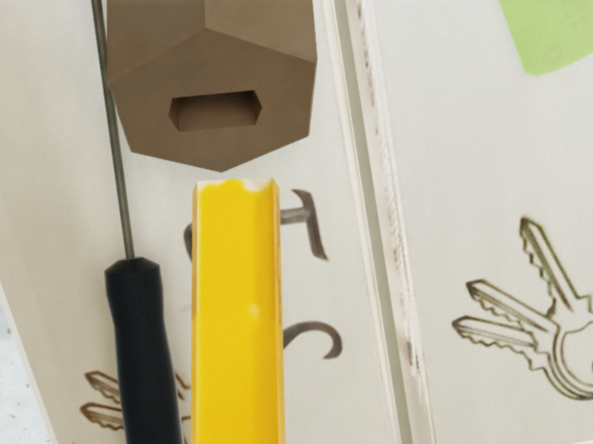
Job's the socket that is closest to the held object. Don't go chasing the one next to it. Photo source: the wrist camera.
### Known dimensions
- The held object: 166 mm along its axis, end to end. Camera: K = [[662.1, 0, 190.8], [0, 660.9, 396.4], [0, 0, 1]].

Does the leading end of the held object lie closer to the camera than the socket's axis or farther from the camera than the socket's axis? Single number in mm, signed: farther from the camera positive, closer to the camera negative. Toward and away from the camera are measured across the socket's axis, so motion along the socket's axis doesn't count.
-11
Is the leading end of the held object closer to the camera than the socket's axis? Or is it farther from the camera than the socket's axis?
closer
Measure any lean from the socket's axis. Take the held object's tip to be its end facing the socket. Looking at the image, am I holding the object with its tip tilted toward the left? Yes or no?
No
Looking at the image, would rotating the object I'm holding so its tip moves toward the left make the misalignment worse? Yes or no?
No
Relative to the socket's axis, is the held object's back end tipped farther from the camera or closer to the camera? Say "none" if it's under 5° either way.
none
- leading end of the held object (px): [235, 190]
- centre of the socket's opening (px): [215, 111]
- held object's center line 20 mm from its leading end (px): [236, 286]
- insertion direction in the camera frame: [-0.03, -0.97, 0.23]
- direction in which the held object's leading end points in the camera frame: [0.01, -0.98, 0.21]
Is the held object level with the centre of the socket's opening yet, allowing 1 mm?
no
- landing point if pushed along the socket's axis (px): [230, 77]
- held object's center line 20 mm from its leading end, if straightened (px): [240, 285]
